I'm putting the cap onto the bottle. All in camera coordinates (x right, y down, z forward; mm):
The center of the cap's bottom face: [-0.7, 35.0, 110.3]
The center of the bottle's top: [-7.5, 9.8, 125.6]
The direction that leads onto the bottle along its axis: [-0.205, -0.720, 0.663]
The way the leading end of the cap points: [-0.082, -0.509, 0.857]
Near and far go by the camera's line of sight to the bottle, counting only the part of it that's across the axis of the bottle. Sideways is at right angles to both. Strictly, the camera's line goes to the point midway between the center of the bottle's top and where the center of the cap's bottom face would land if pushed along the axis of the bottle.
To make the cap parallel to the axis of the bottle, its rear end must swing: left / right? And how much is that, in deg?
5° right
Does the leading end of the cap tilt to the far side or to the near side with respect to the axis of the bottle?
Far side
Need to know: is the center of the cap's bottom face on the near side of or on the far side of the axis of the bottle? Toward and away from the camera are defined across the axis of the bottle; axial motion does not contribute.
Far side
